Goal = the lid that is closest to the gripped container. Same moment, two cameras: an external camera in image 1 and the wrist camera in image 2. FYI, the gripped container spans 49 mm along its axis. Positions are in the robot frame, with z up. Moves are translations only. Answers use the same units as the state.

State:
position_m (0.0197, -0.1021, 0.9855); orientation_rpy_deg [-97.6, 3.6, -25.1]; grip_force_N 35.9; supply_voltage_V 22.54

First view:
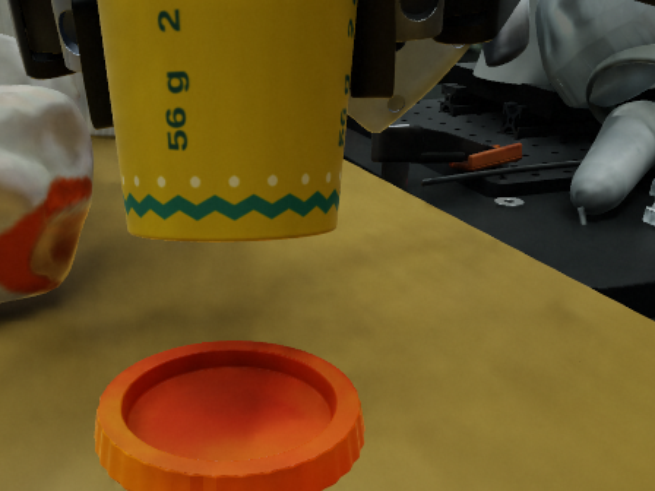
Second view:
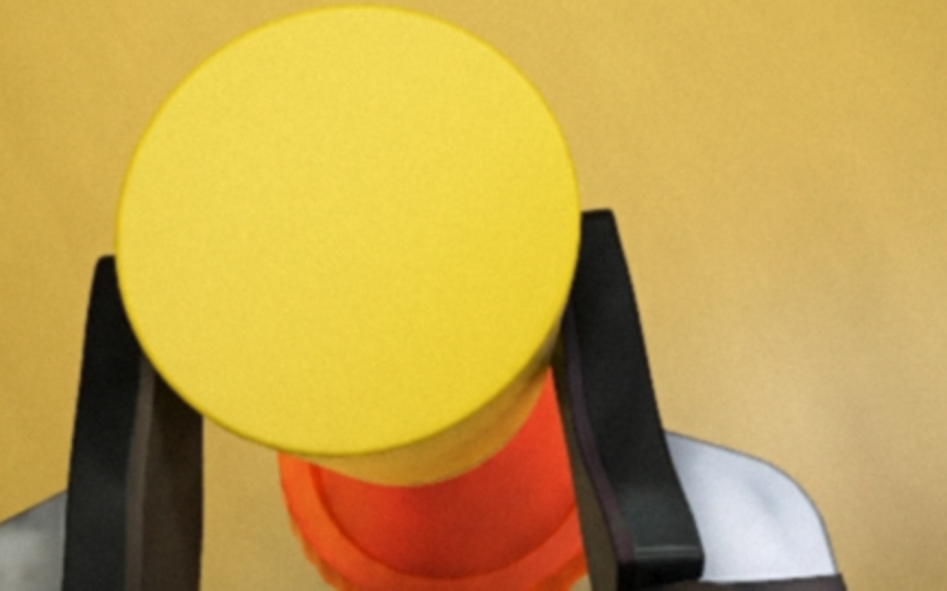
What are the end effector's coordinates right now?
(0.0197, -0.1021, 0.9855)

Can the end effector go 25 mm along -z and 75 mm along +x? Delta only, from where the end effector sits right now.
(0.0750, 0.0000, -0.0250)
